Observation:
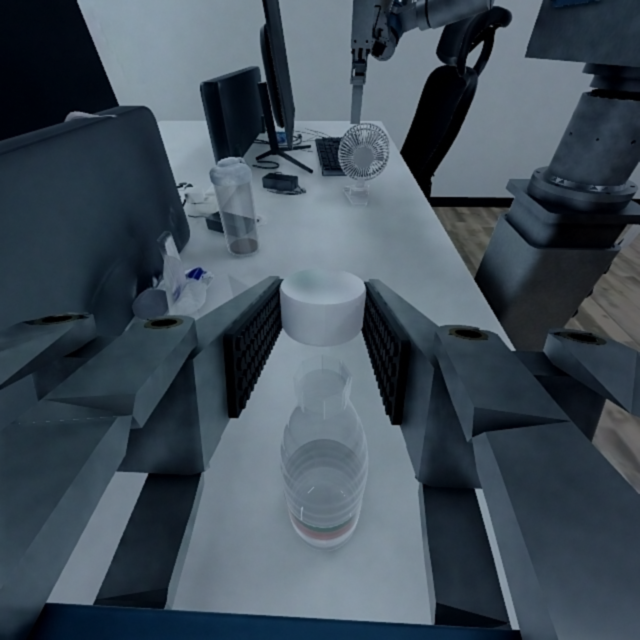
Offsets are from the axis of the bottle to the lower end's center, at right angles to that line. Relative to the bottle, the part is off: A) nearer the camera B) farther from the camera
B

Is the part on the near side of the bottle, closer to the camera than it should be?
No

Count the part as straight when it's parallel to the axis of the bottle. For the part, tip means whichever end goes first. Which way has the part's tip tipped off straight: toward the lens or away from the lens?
Toward the lens, by 11°.

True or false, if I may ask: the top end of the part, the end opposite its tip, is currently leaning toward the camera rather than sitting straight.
False

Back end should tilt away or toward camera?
toward
